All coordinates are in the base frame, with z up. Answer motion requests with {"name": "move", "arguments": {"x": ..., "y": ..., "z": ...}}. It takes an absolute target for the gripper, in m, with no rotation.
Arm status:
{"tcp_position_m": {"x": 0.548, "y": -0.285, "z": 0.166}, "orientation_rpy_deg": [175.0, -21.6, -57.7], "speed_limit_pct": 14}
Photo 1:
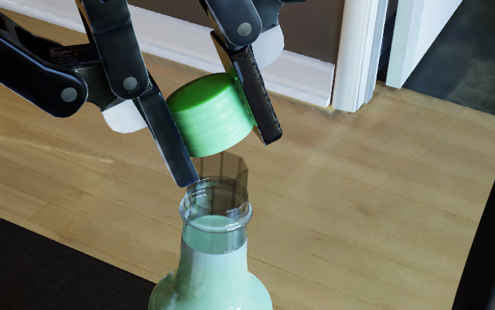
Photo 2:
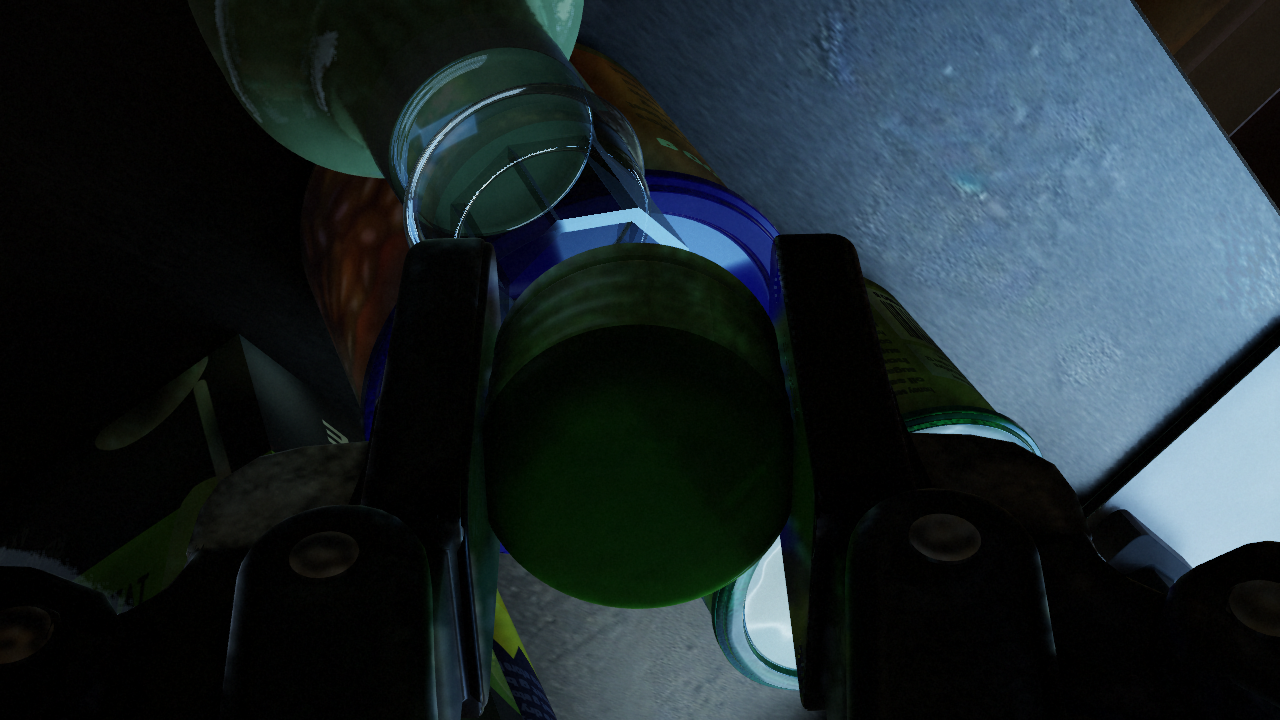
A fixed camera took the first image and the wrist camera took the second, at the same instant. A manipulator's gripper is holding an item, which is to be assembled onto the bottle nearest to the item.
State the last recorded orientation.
[175.0, -21.6, -57.7]
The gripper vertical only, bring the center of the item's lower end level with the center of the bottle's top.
{"name": "move", "arguments": {"x": 0.548, "y": -0.285, "z": 0.154}}
